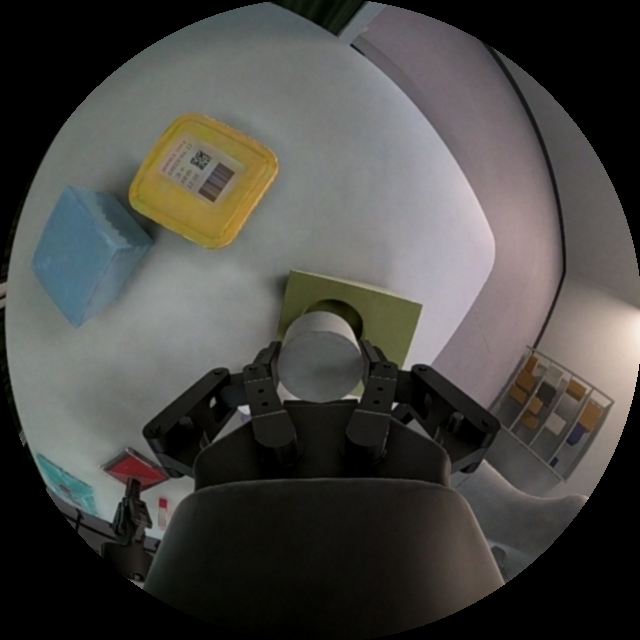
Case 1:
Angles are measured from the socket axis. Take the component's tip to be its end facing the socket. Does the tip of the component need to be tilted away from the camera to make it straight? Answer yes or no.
yes
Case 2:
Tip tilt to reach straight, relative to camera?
6° away from the camera.
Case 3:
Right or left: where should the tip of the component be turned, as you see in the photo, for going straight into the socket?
right
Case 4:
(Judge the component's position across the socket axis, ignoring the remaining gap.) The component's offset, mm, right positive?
-5.8 mm
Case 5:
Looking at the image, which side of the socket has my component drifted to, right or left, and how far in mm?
Left, 5.8 mm
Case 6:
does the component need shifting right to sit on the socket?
yes
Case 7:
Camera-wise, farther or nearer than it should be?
Farther
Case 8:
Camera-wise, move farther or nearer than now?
Nearer
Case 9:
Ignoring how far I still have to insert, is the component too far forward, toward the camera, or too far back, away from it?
It's too far back.
